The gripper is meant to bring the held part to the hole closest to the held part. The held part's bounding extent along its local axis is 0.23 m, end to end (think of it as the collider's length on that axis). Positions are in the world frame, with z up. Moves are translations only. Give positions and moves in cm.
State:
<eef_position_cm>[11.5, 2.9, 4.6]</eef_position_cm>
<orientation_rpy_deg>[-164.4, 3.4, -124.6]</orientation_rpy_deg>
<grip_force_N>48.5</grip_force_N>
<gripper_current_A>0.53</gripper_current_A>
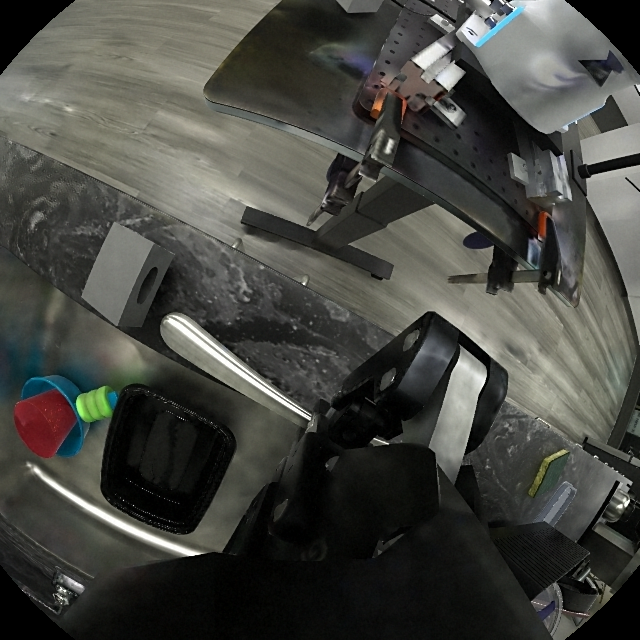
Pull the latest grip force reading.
48.5 N
